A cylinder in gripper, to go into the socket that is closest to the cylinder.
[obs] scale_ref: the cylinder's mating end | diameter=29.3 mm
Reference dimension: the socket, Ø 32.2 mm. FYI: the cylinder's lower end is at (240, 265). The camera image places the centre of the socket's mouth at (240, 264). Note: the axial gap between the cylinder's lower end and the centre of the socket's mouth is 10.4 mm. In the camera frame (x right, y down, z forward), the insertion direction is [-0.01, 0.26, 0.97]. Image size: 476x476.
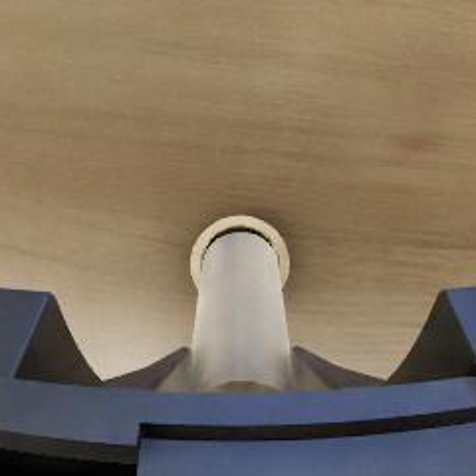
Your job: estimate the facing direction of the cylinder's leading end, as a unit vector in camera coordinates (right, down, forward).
[0.01, -0.19, 0.98]

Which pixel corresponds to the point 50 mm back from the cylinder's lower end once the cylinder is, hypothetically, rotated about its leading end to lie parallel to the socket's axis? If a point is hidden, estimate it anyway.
(243, 269)

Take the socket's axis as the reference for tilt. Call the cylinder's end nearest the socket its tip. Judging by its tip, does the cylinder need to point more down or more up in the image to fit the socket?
down

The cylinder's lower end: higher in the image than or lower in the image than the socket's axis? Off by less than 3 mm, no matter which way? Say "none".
none

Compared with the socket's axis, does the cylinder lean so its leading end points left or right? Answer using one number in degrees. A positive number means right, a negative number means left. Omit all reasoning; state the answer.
1
